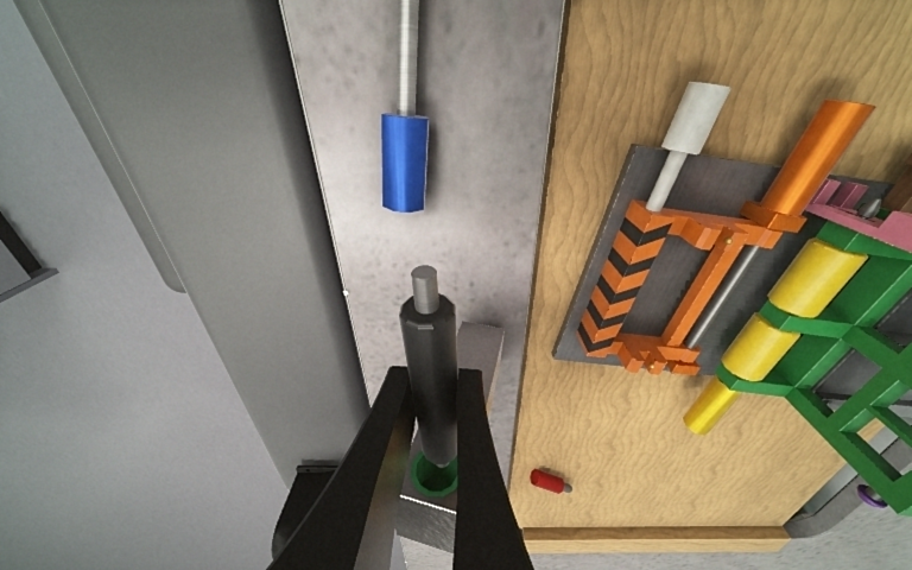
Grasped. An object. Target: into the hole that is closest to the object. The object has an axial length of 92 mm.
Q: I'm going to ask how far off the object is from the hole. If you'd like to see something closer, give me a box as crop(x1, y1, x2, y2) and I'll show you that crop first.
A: crop(340, 300, 550, 510)
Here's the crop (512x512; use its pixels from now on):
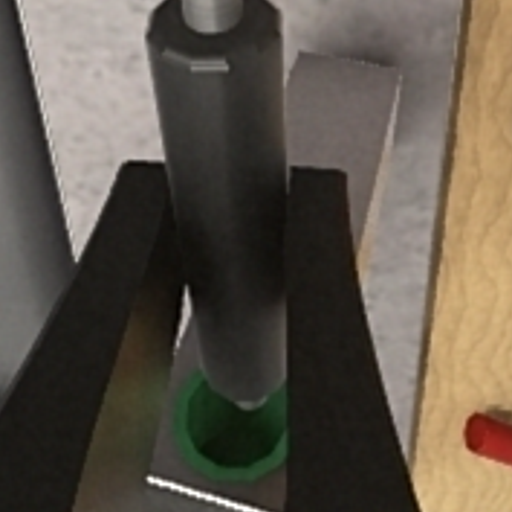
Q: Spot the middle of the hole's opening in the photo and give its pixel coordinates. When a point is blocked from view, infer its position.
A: (236, 415)
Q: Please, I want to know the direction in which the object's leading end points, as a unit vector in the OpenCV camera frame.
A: [0.02, 0.79, 0.62]
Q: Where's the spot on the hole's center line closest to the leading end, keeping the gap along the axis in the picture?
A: (236, 387)
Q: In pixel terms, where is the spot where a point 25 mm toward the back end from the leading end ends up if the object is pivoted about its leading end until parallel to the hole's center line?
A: (251, 292)
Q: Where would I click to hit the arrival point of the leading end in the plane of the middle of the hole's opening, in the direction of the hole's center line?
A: (249, 418)
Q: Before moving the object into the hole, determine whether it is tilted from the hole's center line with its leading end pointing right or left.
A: right
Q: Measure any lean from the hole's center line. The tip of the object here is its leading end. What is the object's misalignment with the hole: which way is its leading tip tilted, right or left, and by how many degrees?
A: Right, 3.1 degrees
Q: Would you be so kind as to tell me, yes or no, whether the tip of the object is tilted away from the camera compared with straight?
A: Yes
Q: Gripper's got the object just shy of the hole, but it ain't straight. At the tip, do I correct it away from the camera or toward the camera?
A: Toward
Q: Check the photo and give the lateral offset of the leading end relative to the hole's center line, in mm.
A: 2.4
